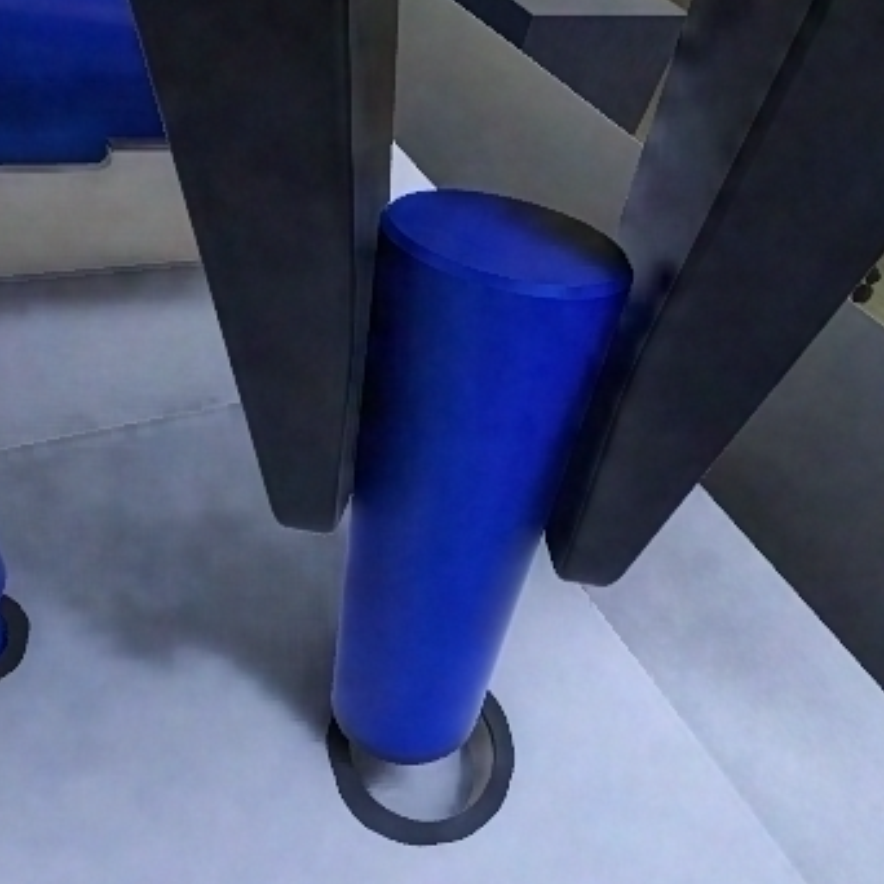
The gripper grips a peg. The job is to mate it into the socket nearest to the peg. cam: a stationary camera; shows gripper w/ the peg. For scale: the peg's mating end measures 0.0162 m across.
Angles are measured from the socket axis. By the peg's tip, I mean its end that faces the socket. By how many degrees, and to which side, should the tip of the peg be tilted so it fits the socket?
6° to the left
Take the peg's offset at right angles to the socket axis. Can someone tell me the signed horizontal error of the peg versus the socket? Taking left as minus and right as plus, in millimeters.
-3 mm
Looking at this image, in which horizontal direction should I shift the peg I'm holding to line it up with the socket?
To the right.
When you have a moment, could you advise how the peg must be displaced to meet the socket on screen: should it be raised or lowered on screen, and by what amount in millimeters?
Lowered, 3 mm
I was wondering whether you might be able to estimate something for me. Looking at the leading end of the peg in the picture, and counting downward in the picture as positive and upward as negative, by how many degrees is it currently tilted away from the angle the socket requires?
+11°
